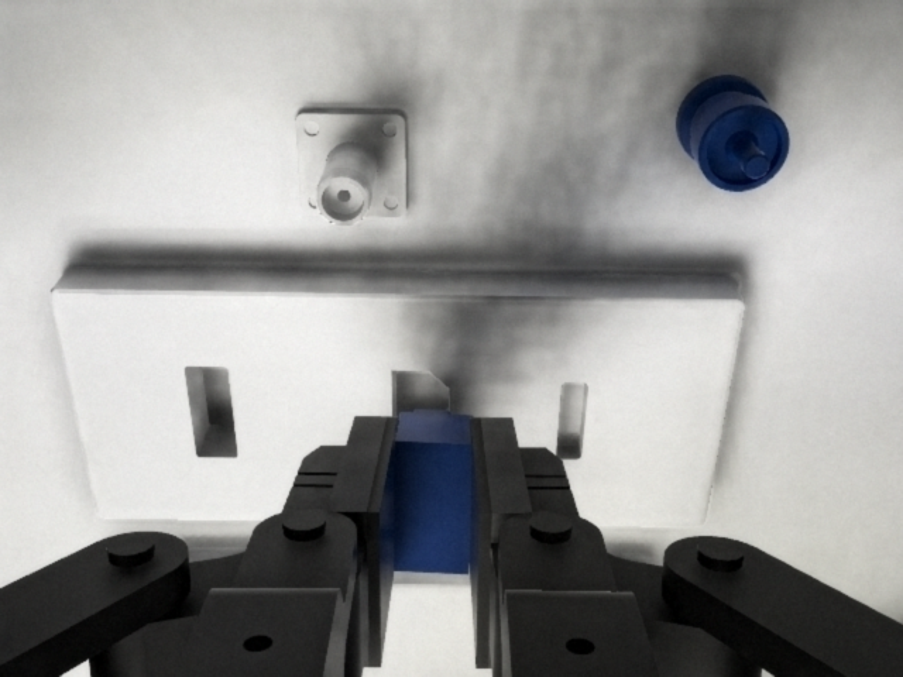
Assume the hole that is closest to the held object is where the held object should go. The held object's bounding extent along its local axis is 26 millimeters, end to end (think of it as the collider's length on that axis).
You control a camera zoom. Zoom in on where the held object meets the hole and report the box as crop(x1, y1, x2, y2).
crop(270, 330, 570, 630)
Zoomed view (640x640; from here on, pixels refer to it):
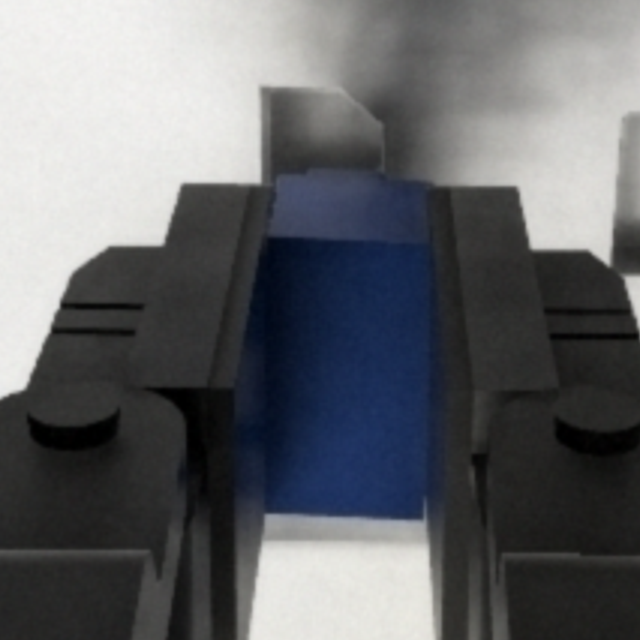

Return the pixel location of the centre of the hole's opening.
(322, 182)

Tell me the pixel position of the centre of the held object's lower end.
(352, 265)

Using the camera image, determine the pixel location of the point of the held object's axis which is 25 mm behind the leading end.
(346, 374)

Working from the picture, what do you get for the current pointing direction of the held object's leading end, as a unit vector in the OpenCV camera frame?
[0.00, -0.20, 0.98]

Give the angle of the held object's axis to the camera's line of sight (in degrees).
18.1°

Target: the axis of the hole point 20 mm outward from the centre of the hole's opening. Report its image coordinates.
(313, 332)

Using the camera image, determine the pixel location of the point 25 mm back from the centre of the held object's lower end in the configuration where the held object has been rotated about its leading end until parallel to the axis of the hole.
(345, 470)

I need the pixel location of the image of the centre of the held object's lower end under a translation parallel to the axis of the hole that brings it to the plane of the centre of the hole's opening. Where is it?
(353, 234)

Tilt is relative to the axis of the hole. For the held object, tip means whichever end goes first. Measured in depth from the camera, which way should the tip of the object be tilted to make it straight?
Toward the camera

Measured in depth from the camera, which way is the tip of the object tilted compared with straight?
Away from the camera

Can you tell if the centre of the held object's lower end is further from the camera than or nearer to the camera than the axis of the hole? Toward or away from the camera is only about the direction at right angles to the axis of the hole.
Further

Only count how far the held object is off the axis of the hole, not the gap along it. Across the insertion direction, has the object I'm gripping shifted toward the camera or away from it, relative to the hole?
It has shifted away from the camera.

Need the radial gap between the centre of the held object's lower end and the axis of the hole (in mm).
6 mm
